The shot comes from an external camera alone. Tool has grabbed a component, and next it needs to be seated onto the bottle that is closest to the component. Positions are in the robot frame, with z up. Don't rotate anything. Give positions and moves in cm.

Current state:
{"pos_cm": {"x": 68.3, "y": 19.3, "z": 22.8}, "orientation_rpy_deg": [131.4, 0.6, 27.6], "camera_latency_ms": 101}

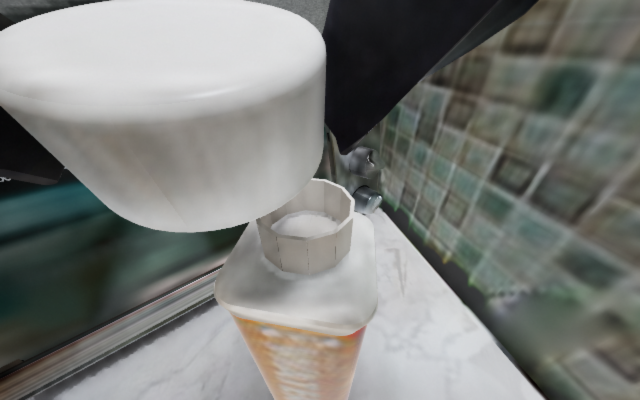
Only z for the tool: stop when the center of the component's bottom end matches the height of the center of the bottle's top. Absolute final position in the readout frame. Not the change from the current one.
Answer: {"x": 68.3, "y": 19.3, "z": 19.7}

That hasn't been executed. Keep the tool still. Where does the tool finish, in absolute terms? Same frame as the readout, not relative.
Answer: {"x": 68.3, "y": 19.3, "z": 22.8}
